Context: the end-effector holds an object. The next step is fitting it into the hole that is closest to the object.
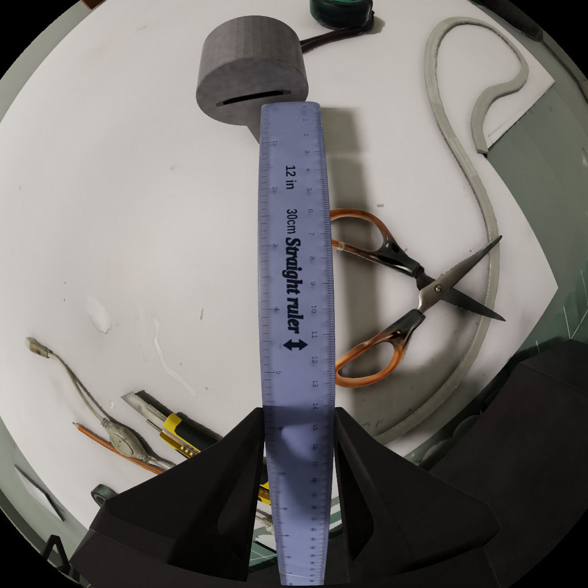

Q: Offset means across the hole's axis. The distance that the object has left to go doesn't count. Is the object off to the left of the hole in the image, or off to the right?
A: It's off to the right.
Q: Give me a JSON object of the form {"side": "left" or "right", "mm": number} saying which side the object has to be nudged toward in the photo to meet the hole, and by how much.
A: {"side": "left", "mm": 19.6}
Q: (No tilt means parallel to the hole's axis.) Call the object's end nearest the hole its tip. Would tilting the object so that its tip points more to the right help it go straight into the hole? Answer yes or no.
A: no
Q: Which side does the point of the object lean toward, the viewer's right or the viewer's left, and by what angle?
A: The viewer's right, 4°
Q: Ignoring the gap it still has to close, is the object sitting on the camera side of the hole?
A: No
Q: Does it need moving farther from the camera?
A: No.
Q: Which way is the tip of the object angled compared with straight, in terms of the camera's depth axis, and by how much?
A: Away from the camera, 6°
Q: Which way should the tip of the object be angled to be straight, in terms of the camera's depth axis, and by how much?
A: Toward the camera, 6°
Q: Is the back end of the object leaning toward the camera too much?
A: Yes
